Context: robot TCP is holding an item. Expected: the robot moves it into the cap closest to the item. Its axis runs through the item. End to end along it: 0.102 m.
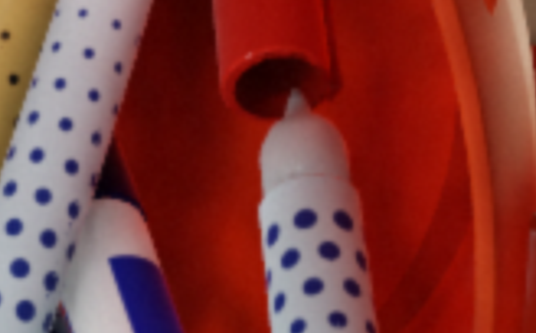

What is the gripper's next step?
Move the item 1.7 mm left. Then slide it straight in.
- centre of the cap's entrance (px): [278, 87]
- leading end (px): [295, 90]
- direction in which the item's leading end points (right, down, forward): [-0.05, -0.88, 0.48]
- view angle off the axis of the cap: 49°
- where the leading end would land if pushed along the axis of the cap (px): [295, 84]
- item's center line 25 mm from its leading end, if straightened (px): [318, 289]
